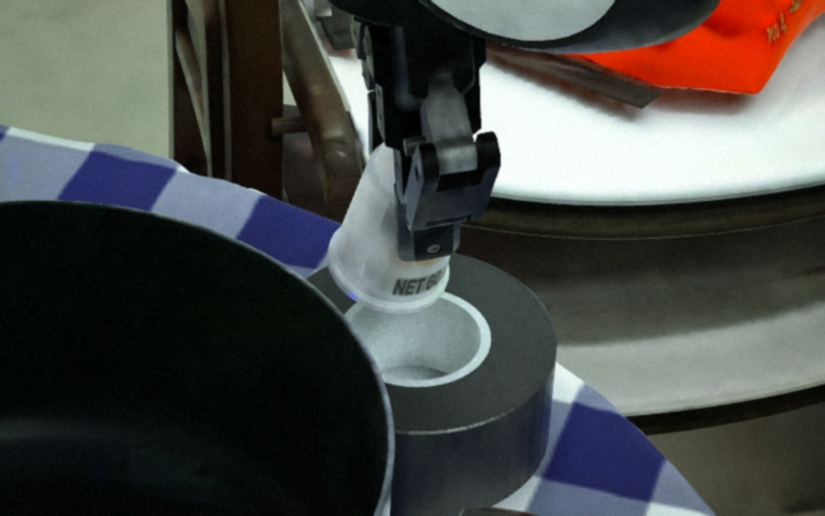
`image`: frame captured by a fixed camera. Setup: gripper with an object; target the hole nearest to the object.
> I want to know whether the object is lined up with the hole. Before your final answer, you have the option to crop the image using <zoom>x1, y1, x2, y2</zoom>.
<zoom>180, 166, 530, 516</zoom>
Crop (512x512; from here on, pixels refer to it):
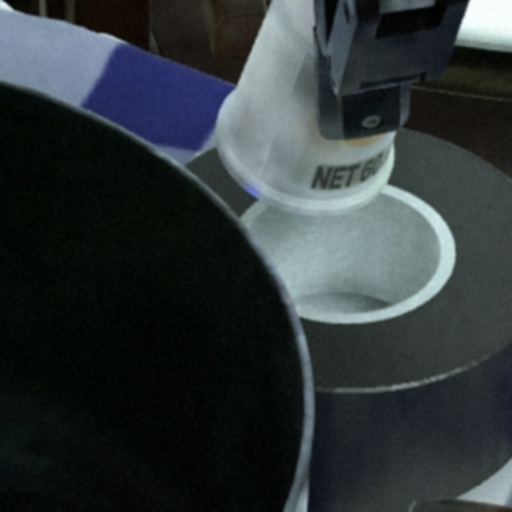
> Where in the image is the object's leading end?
[303, 147]
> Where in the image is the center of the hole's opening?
[342, 248]
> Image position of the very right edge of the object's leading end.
[391, 163]
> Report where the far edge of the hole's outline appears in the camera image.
[344, 186]
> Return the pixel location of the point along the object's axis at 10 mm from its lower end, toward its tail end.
[312, 121]
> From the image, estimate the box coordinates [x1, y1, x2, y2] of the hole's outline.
[244, 186, 440, 313]
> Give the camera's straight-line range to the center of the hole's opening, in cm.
85.0 cm
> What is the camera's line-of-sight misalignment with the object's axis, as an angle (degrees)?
43 degrees
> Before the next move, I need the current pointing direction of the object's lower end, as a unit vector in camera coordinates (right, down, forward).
[-0.23, 0.65, 0.73]
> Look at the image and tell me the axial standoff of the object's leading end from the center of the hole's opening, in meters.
0.0282 m
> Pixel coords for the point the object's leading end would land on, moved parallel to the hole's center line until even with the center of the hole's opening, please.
[300, 234]
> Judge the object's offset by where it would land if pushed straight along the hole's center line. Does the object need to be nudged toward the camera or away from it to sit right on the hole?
Toward it
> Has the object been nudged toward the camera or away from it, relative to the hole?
Away from it
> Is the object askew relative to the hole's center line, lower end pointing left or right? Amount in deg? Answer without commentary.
left, 12 degrees
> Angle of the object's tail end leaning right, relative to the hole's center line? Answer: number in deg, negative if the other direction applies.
12
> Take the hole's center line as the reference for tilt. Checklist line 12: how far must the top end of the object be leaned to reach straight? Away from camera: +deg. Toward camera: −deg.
9°
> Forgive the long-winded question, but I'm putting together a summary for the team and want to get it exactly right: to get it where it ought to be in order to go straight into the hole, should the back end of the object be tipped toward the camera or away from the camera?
Away
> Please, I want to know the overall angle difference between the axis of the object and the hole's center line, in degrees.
15 degrees
